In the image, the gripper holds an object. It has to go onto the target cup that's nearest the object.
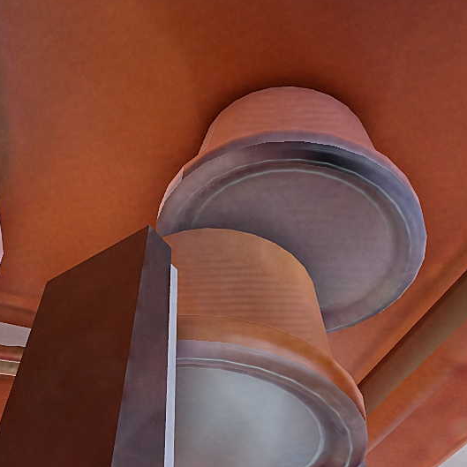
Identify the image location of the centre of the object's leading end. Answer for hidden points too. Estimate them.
(218,293)
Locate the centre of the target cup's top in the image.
(287,255)
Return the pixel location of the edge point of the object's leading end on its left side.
(124,288)
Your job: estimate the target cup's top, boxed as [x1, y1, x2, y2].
[154, 145, 426, 340]
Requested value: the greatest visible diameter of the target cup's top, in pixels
273
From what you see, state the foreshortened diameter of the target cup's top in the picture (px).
195
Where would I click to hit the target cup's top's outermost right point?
(426,260)
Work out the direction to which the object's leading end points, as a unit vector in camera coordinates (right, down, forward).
[0.10, -0.63, 0.77]
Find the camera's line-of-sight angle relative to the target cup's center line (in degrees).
45
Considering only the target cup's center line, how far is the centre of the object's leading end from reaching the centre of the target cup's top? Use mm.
1.9 mm
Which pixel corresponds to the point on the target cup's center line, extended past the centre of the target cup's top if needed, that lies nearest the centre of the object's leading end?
(287,264)
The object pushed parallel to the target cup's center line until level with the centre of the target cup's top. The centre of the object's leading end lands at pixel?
(219,284)
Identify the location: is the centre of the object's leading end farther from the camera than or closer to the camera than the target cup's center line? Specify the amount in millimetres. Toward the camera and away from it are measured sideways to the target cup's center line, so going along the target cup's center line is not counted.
7.0 mm farther
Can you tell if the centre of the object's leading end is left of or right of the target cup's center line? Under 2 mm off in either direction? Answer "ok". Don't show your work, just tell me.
left
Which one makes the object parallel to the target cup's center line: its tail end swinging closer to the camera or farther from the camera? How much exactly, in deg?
1° closer
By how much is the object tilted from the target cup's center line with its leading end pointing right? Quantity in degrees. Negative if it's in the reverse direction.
0
